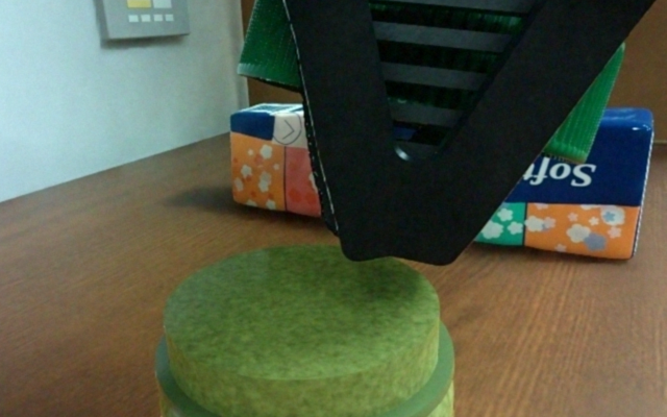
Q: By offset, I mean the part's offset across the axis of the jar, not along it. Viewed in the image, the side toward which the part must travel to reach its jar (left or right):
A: Left
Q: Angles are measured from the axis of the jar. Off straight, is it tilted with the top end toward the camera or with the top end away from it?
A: Top away
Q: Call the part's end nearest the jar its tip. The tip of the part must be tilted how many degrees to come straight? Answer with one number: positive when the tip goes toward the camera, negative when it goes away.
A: -9°
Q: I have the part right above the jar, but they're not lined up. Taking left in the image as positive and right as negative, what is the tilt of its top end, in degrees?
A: -18°
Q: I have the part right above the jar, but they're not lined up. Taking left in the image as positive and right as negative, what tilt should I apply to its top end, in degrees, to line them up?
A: 18°
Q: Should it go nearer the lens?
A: Yes
